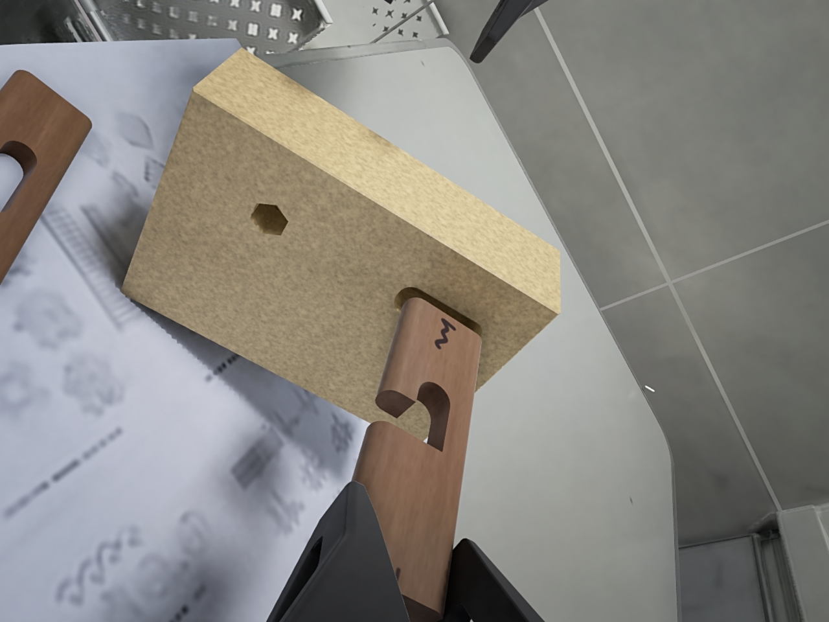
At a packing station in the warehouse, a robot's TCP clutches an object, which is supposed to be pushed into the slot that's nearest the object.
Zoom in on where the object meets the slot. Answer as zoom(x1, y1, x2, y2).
zoom(280, 120, 710, 550)
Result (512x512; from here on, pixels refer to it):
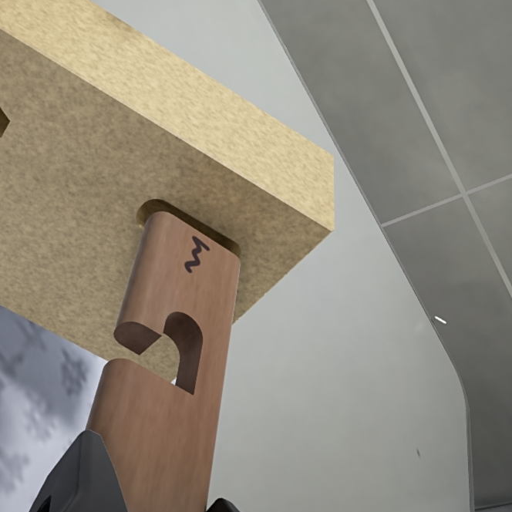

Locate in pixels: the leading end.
[193, 244]

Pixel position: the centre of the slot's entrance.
[188, 235]

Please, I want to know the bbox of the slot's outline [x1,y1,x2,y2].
[135, 198, 241, 270]

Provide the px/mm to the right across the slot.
3.6

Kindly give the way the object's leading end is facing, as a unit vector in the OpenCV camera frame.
[0.17, -0.64, 0.75]

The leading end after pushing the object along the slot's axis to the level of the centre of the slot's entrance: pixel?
[196, 228]

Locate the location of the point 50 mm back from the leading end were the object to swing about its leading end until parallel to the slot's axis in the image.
[162, 391]

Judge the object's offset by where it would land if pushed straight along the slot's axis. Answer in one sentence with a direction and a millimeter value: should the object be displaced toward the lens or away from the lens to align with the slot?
It should be displaced 3.0 mm away from the lens.

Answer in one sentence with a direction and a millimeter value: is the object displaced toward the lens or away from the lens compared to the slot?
It is displaced 3.0 mm toward the lens.

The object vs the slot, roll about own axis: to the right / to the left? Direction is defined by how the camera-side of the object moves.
Right

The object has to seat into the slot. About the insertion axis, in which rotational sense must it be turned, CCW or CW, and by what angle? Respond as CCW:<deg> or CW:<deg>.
CCW:3

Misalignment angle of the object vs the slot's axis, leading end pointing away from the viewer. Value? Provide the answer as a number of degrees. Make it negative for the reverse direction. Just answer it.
-1

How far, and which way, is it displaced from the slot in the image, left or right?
1.8 mm right

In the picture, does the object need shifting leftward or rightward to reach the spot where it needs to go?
It needs shifting leftward.
